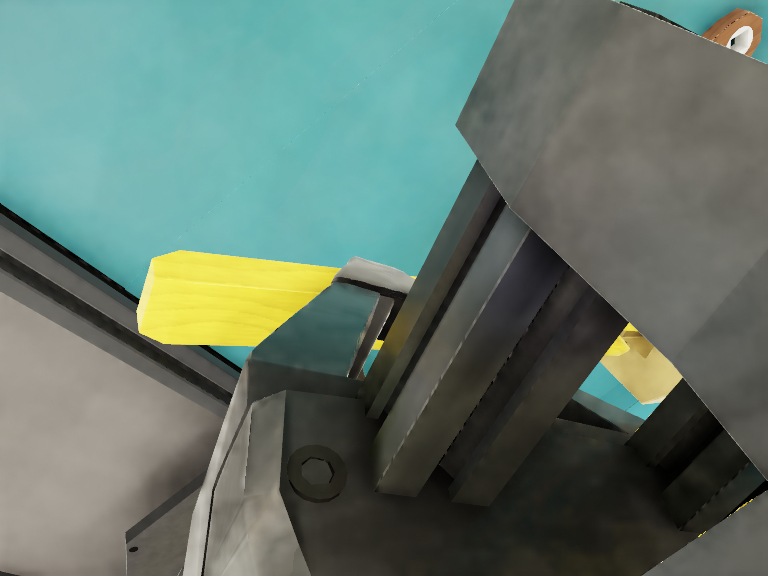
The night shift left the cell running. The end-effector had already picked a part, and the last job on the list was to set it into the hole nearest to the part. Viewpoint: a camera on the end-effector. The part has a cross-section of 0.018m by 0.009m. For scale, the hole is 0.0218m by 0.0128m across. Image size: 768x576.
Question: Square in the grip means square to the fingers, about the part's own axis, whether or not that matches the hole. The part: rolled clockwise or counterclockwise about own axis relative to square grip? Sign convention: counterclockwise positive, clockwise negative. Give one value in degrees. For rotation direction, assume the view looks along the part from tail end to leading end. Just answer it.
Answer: -7.7
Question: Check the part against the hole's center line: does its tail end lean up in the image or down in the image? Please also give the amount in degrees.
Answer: up, 2.9°
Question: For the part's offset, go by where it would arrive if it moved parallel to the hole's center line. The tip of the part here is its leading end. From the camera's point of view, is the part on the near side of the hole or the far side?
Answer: The near side.
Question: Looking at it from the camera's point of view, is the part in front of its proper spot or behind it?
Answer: front
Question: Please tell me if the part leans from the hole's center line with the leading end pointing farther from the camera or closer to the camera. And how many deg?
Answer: farther, 4.6°
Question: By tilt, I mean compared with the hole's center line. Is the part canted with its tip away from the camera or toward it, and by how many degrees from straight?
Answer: Tip away from the camera, 4.6°
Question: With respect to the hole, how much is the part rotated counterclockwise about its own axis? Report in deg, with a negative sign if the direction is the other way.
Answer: -10.3
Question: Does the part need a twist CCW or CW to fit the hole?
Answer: It needs a 10.3° twist CCW.
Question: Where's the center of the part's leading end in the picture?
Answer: (637, 329)
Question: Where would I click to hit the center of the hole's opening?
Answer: (648, 325)
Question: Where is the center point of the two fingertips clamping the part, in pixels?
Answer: (340, 303)
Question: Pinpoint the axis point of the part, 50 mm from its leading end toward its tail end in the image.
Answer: (536, 322)
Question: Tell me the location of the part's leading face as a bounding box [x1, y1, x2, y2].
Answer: [615, 305, 660, 353]
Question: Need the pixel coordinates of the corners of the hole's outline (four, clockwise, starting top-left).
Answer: (650, 291), (676, 312), (645, 359), (621, 337)
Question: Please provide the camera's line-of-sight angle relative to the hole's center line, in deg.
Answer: 36.7°
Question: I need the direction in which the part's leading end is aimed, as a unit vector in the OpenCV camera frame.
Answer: [0.83, 0.08, 0.55]
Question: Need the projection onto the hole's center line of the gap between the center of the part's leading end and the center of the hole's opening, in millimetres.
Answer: 17.3 mm
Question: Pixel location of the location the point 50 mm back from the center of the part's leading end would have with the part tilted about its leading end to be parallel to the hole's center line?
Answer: (527, 331)
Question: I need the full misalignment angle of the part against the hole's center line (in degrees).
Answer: 5.4°
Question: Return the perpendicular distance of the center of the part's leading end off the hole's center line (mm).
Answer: 8.6 mm
